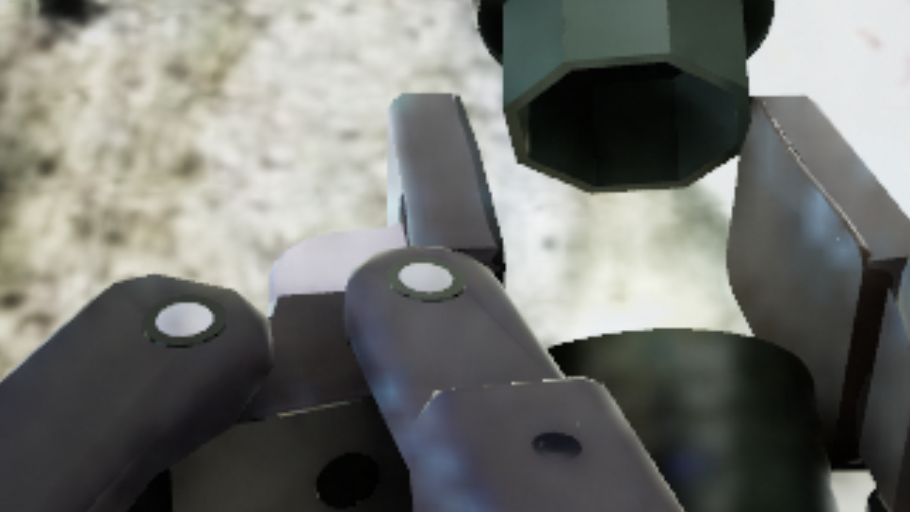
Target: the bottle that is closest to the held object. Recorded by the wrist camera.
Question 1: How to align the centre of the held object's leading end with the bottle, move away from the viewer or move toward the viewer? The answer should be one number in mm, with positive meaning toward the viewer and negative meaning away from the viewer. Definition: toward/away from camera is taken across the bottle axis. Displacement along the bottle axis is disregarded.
0.2
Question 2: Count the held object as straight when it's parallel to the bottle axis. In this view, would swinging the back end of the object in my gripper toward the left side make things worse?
No
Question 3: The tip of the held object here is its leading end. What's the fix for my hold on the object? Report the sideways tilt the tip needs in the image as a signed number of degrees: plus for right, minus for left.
5°
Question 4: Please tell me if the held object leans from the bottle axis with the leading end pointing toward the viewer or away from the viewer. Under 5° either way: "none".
none
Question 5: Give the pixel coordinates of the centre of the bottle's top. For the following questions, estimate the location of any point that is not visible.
(628, 128)
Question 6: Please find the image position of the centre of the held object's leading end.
(637, 400)
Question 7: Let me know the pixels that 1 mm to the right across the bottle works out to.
10.1
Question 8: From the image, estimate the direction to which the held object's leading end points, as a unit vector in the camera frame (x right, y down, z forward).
[-0.02, -0.84, 0.54]
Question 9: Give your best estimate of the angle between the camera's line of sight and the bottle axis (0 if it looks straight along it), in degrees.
56°
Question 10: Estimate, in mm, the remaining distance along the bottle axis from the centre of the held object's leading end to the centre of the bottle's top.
29.8 mm
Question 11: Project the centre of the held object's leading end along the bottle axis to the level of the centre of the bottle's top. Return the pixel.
(626, 129)
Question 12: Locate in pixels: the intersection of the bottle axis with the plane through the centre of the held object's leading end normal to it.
(639, 399)
